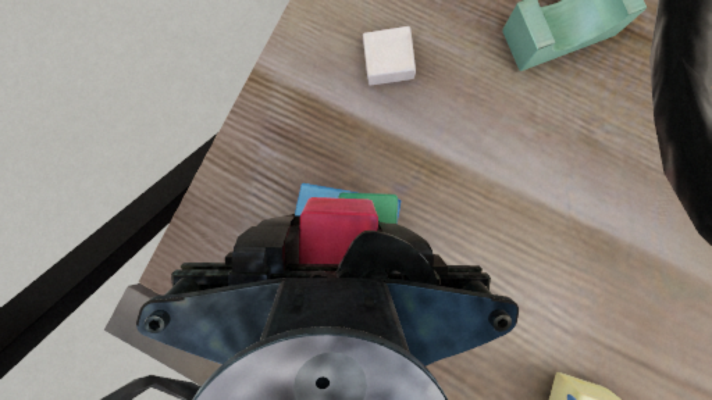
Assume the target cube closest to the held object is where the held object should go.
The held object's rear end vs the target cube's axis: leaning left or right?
Right

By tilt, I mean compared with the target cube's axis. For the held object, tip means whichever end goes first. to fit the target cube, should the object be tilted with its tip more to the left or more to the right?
right

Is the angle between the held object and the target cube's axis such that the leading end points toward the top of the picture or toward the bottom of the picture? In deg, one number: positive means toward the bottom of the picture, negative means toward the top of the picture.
-15

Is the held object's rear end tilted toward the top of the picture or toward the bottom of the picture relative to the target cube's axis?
Down

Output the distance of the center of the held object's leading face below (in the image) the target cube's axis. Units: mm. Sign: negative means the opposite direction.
+3.1

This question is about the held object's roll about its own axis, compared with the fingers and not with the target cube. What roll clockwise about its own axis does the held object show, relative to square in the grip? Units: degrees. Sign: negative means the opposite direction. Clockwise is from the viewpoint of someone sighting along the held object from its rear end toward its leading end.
+2

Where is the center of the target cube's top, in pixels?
[366, 223]

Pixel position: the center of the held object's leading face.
[338, 229]

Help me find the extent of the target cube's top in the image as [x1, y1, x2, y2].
[334, 191, 398, 255]

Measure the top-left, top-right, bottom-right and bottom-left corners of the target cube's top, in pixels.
[337, 191], [398, 193], [396, 255], [334, 252]

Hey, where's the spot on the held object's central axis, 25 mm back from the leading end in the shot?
[338, 247]

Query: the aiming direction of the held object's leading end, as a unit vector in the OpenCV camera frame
[-0.05, -0.19, 0.98]

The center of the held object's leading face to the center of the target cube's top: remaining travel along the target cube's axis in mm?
Hard to tell from nearly end-on: about 0 to 14 mm. A side view would settle it.

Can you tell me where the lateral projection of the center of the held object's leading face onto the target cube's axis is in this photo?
[365, 223]

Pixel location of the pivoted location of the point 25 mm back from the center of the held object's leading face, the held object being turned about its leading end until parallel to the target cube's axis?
[328, 230]

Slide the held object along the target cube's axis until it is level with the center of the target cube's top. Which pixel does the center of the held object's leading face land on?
[341, 229]
